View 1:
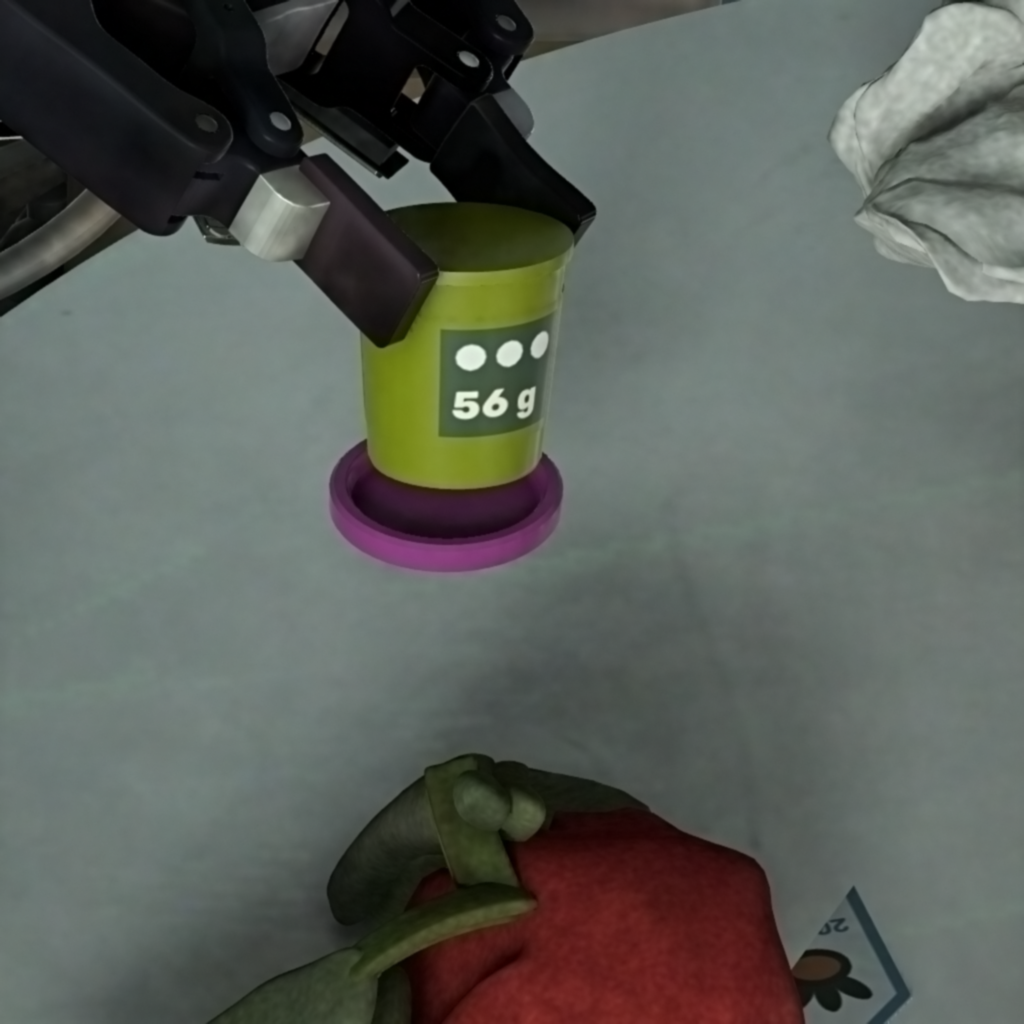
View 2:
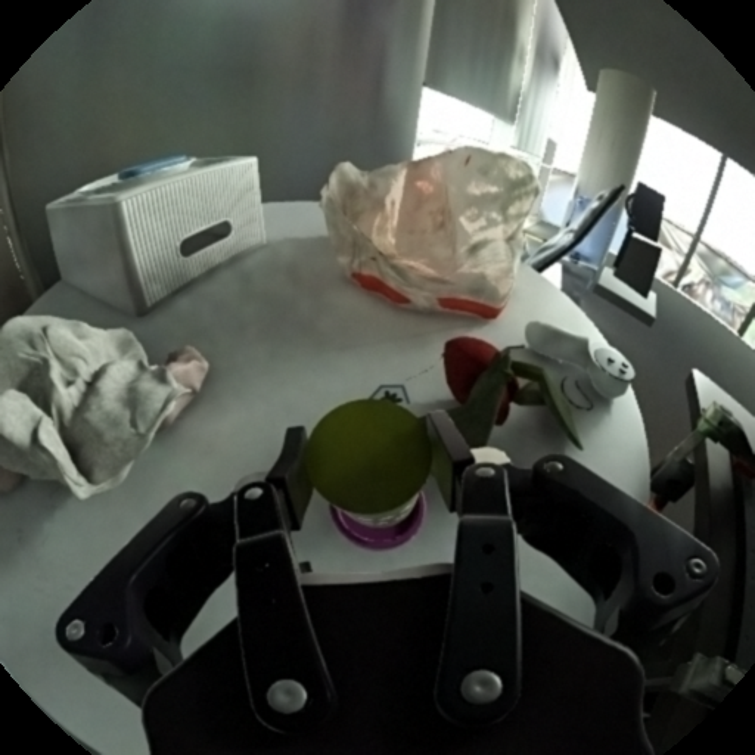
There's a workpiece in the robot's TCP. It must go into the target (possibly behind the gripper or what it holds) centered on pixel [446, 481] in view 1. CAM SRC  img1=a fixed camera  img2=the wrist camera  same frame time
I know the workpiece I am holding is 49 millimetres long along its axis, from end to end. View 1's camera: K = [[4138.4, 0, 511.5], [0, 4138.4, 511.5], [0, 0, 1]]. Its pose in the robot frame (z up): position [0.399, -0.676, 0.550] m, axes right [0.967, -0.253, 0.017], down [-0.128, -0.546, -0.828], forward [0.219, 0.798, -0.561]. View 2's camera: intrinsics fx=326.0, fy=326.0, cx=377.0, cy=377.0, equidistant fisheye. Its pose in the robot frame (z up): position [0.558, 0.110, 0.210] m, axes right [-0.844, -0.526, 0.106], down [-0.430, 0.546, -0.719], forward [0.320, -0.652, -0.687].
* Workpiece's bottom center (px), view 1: (454, 458)
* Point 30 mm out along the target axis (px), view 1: (447, 363)
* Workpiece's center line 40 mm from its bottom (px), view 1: (456, 280)
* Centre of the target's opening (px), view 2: (378, 502)
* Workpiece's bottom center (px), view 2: (378, 492)
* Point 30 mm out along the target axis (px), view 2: (385, 473)
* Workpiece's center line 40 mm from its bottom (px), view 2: (374, 461)
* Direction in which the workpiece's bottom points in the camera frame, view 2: [0.04, 0.62, 0.79]
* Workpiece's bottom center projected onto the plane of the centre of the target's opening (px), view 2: (377, 498)
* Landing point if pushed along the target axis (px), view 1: (454, 484)
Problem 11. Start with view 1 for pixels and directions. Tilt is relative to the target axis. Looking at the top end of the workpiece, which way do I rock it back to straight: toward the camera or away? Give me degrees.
Toward the camera, 12°
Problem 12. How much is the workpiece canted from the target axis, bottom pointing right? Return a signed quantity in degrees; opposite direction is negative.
0
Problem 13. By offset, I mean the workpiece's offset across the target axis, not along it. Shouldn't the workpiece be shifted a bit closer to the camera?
No
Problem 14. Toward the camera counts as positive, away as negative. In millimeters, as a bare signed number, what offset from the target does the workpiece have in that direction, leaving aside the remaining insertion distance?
1
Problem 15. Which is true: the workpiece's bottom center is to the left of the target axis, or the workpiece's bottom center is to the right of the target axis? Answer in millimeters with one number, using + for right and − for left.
2
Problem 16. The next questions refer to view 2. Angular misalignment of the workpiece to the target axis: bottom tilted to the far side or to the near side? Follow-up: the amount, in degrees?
Far side, 10 deg
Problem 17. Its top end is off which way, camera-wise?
Toward the camera.
